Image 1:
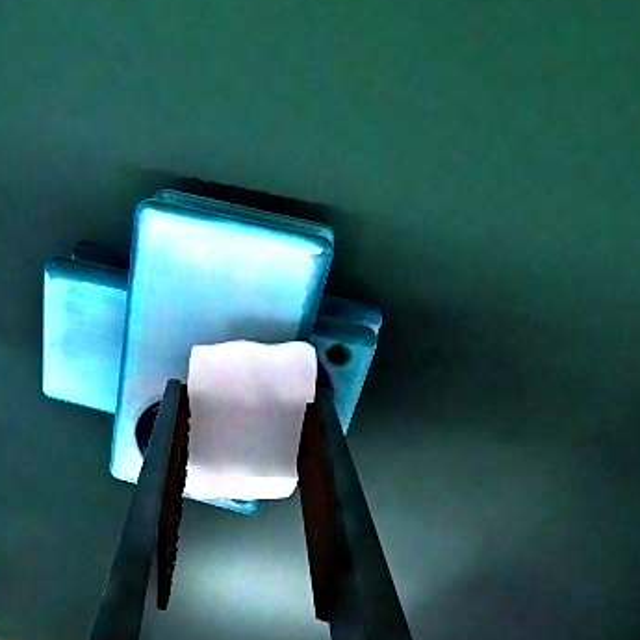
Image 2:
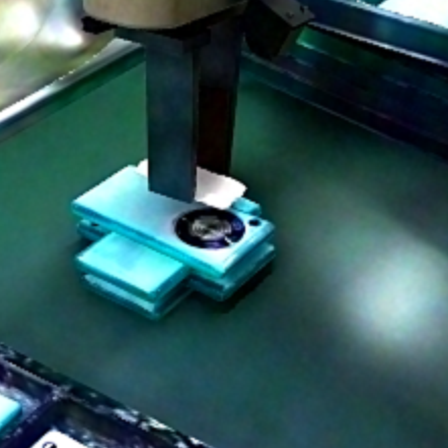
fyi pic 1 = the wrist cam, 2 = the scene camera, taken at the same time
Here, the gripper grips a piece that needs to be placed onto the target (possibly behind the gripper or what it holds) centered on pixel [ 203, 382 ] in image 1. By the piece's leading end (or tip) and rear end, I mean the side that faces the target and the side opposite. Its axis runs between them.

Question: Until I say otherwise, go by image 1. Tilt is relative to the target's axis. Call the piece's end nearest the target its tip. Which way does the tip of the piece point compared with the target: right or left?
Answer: Left
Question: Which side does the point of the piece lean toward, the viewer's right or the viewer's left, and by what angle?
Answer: The viewer's left, 9°
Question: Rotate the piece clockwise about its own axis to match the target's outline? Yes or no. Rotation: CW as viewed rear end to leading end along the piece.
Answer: yes
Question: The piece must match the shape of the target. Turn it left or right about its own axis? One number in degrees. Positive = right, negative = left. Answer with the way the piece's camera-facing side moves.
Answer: 6
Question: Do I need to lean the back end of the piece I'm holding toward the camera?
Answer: Yes.
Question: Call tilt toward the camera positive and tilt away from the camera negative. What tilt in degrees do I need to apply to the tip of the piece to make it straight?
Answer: -3°
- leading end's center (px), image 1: [247, 421]
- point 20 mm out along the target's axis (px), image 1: [188, 426]
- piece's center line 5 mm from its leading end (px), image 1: [247, 434]
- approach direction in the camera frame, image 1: [0.19, -0.41, 0.89]
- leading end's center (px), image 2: [190, 183]
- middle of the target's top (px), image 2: [172, 211]
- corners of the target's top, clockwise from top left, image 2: [70, 201], [130, 162], [275, 222], [220, 269]
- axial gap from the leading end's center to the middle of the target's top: 11.0 mm
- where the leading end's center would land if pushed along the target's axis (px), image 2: [190, 200]
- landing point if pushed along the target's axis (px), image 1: [252, 397]
